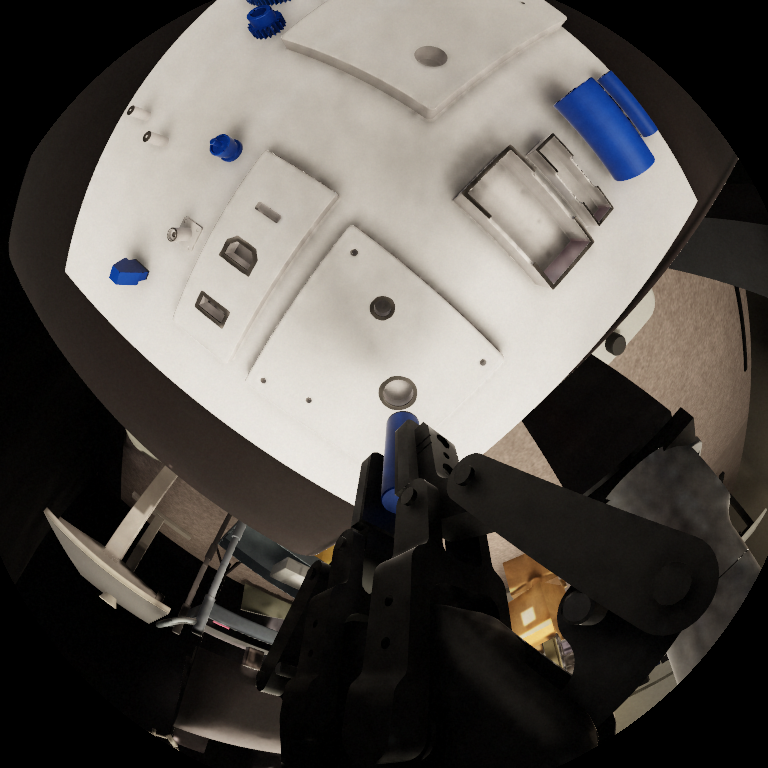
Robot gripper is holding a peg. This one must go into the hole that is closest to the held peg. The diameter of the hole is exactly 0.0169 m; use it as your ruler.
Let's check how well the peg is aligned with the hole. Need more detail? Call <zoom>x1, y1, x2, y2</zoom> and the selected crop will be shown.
<zoom>320, 350, 420, 450</zoom>
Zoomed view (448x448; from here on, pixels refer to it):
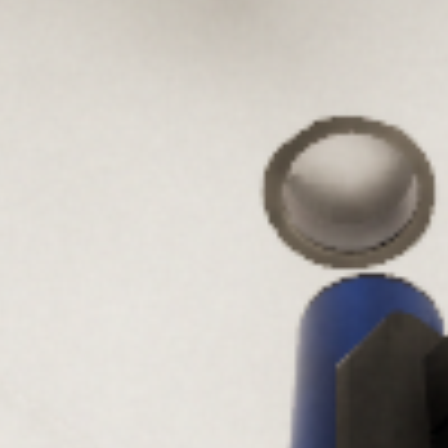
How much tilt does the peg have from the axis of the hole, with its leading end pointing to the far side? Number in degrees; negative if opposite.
0
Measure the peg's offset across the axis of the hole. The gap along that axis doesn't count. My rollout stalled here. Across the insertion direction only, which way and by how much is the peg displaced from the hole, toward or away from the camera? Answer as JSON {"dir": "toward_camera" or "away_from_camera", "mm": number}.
{"dir": "away_from_camera", "mm": 2}
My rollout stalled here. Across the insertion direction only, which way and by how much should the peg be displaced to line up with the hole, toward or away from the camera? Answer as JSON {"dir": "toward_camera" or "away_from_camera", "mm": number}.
{"dir": "toward_camera", "mm": 2}
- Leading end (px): (371, 333)
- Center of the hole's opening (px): (350, 195)
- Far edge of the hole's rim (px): (353, 254)
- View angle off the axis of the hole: 27°
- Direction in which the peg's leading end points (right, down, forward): [0.05, -0.44, 0.90]
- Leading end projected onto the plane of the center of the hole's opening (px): (364, 210)
